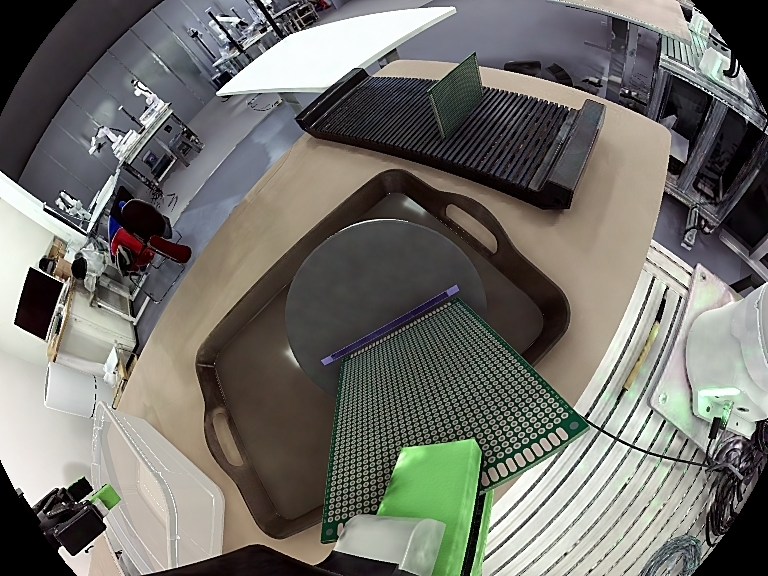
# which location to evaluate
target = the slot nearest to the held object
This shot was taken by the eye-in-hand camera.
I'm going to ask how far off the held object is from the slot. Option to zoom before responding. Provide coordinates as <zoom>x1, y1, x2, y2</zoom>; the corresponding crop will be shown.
<zoom>270, 240, 540, 510</zoom>
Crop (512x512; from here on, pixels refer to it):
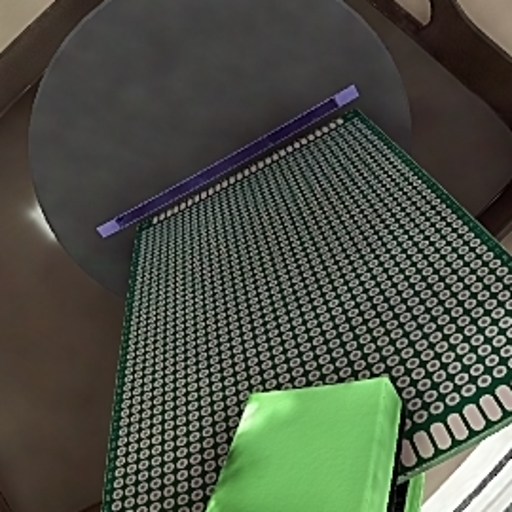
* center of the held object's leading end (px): (246, 170)
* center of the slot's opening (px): (224, 165)
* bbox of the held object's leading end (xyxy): [137, 107, 357, 228]
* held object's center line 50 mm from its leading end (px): (270, 250)
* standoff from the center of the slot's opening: 2 mm
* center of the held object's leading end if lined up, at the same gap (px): (224, 167)
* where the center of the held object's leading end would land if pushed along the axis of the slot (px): (245, 168)
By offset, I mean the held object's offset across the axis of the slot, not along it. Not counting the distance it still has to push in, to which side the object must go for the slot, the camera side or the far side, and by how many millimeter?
To the camera side, 3 mm.
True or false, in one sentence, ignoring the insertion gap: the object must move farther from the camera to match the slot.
False, it must not move farther from the camera.
